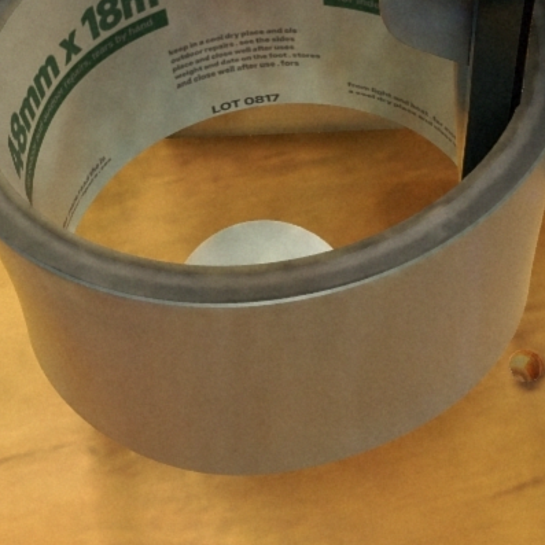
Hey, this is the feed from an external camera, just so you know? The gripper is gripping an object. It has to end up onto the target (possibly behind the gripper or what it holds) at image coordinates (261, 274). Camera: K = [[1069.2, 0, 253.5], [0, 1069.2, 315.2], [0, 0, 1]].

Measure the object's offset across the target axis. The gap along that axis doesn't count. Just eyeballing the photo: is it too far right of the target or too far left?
It's too far right.
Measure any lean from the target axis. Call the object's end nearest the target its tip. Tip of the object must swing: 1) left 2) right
1
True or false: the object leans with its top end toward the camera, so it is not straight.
False
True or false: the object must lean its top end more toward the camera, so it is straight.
True
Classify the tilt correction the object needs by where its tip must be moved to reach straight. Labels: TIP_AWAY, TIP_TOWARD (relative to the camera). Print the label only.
TIP_AWAY
